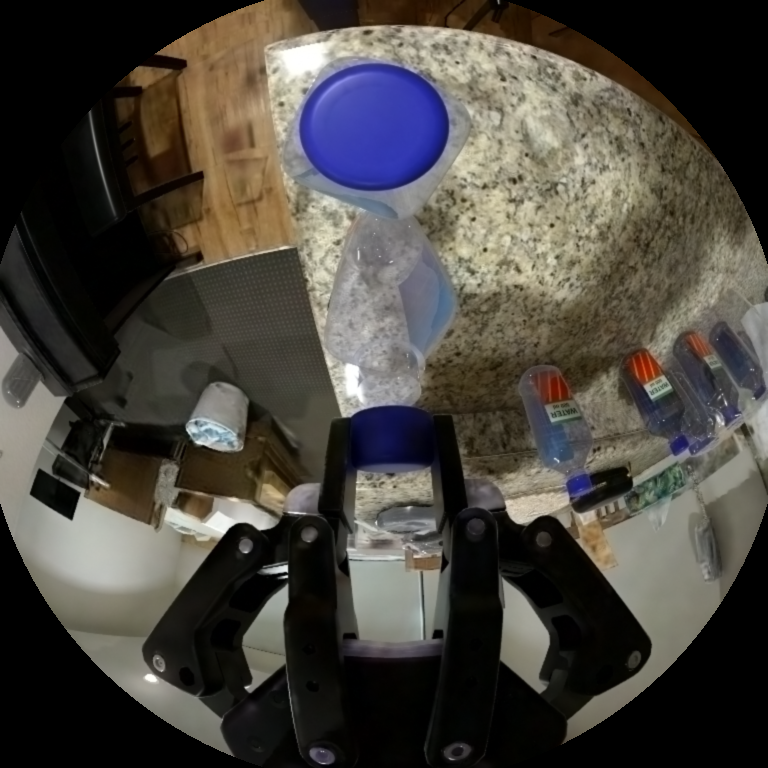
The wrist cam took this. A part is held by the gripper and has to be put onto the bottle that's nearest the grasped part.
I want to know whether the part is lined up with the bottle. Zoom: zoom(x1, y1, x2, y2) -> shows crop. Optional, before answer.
zoom(290, 350, 440, 500)
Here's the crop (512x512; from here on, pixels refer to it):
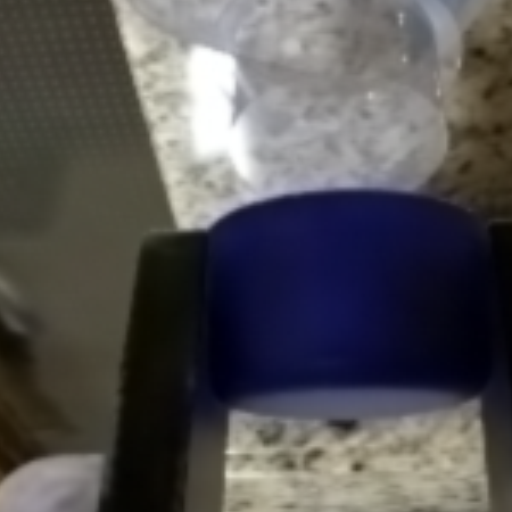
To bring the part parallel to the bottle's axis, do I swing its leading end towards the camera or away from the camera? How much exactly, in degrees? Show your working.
Leading end at (346, 238)
10 mm back along its center line: (348, 327)
If it were straight, that would be at (349, 319)
The difference has a component of 11.5 px away from the camera
At about 4.47 px/mm, that's 11.5 / 4.47 = 2.6 mm
Its tail end leans asin(2.6 / 10) = 15° that way, so its leading end points towards the camera
So: 15° away
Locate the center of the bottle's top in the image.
(338, 147)
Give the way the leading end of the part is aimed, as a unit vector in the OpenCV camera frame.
[-0.02, -0.90, 0.43]
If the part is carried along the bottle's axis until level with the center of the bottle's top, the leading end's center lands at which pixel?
(342, 147)
